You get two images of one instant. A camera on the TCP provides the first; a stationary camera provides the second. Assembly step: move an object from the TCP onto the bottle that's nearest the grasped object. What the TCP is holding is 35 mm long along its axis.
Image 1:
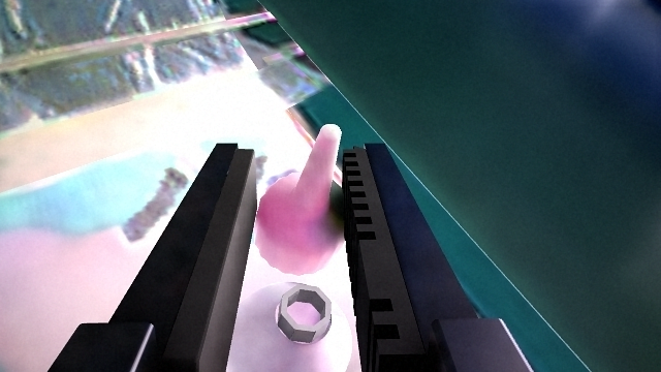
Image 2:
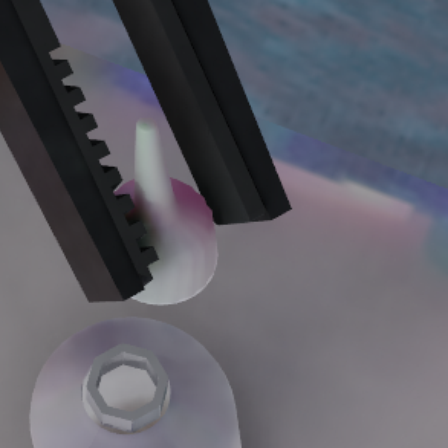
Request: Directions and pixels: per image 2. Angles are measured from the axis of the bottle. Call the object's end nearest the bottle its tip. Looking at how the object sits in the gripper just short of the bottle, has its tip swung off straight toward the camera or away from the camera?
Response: Its tip has swung 11° toward the camera.
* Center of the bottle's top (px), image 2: [127, 381]
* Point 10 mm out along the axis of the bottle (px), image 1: [314, 286]
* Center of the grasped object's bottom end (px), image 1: [298, 235]
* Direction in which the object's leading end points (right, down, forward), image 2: [0.04, 0.49, 0.87]
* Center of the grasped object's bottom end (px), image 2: [160, 259]
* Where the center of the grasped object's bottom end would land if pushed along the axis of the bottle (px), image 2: [155, 336]
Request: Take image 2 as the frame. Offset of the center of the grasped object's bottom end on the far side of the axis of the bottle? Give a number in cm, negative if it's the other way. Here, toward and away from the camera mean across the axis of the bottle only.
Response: 0.8
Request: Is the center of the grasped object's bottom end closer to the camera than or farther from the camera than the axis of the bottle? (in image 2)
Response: Farther
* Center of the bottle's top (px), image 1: [306, 307]
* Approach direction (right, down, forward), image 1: [-0.21, 0.63, 0.75]
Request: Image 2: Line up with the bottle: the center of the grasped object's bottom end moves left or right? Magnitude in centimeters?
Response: 0.4 cm left
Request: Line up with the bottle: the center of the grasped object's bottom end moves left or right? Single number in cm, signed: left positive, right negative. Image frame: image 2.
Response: 0.4
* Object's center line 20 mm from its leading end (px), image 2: [154, 183]
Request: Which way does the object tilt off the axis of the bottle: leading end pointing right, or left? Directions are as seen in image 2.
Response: Right
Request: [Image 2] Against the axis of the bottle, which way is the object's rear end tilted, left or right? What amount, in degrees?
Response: 4° left
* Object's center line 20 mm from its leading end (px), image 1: [312, 183]
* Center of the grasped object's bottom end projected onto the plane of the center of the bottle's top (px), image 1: [273, 319]
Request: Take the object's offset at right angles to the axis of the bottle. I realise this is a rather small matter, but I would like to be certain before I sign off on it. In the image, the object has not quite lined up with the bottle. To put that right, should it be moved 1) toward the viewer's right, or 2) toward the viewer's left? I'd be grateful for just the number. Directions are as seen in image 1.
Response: 1
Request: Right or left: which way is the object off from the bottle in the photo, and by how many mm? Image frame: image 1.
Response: Left, 6 mm
